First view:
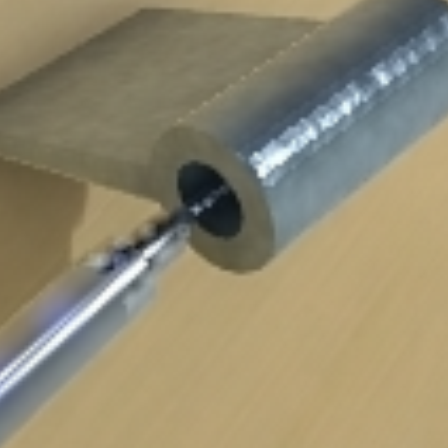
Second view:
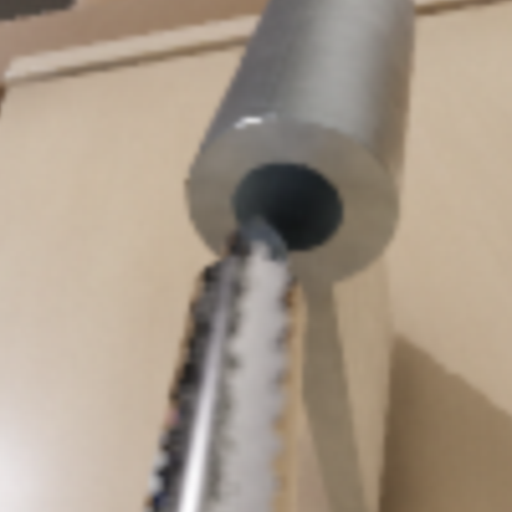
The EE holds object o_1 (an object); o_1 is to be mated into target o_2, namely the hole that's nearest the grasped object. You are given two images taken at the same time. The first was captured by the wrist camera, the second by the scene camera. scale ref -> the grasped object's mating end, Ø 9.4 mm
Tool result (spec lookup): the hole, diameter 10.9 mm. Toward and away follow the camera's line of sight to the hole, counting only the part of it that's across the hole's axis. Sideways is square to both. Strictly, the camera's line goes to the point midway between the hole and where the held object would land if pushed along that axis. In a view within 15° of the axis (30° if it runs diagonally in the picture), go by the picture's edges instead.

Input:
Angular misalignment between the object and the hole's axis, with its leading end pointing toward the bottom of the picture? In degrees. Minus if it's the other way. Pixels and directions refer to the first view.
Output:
-5
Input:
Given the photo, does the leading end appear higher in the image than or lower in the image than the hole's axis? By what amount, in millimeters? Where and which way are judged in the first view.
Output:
higher, 0.3 mm
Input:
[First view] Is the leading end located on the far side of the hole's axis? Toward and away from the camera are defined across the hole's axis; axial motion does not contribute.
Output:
no
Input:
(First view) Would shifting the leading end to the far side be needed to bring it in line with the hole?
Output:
yes
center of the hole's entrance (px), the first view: (209, 200)
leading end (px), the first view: (191, 210)
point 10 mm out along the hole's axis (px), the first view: (156, 239)
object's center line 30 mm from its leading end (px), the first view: (21, 367)
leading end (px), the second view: (258, 221)
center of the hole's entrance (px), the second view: (286, 208)
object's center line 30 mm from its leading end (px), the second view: (223, 470)
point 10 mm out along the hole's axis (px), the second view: (269, 268)
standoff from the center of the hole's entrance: 4.9 mm
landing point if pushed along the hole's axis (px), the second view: (267, 194)
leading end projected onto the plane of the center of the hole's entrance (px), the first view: (217, 191)
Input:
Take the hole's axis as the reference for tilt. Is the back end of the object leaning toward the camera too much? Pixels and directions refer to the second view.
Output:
Yes
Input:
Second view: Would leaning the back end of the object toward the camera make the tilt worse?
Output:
Yes
